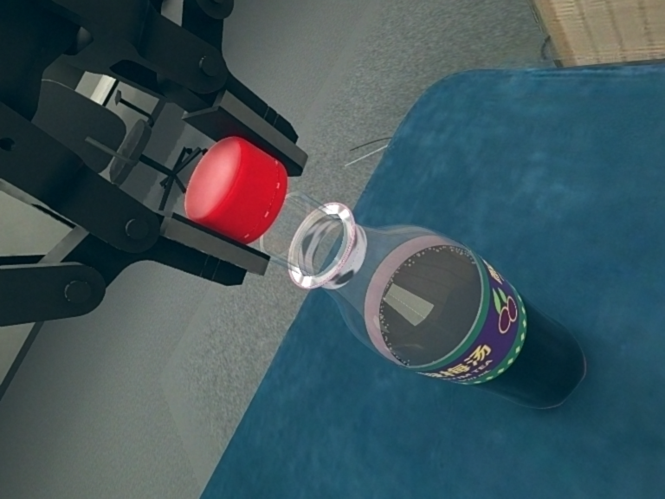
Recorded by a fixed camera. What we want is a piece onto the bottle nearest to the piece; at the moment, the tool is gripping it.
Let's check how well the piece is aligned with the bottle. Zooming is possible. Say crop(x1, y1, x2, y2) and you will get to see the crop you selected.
crop(170, 120, 330, 280)
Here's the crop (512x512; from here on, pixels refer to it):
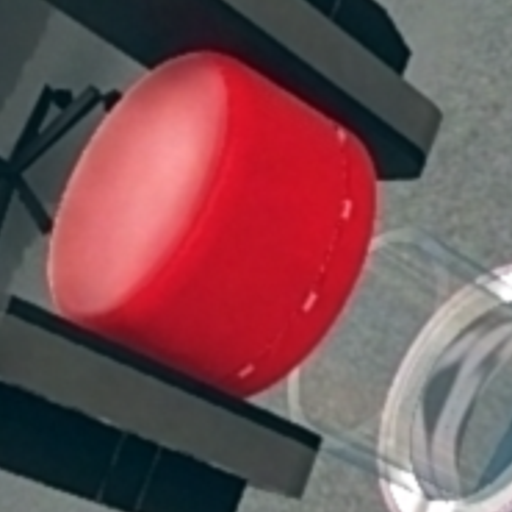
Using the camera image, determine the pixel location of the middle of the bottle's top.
(363, 336)
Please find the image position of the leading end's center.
(271, 261)
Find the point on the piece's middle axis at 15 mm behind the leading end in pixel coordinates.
(150, 193)
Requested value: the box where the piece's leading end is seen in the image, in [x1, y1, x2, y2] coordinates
[177, 126, 377, 401]
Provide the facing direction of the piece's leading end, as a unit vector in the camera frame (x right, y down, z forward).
[0.63, 0.34, 0.69]
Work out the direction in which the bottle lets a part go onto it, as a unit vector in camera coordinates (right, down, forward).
[0.68, 0.38, 0.63]
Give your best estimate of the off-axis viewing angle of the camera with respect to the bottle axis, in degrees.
58.6°
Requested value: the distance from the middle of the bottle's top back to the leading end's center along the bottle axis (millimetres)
10 mm
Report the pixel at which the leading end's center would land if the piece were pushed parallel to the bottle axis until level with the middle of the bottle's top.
(344, 302)
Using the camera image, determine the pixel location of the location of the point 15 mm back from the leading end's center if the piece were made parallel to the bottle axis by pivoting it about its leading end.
(145, 190)
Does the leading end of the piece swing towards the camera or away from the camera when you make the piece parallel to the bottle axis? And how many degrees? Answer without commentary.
Towards, 5.0°
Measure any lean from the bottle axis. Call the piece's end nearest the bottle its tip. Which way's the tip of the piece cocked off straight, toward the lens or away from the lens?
Away
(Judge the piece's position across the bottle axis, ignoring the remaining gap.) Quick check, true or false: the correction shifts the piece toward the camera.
True
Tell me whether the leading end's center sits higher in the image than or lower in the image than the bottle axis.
Higher
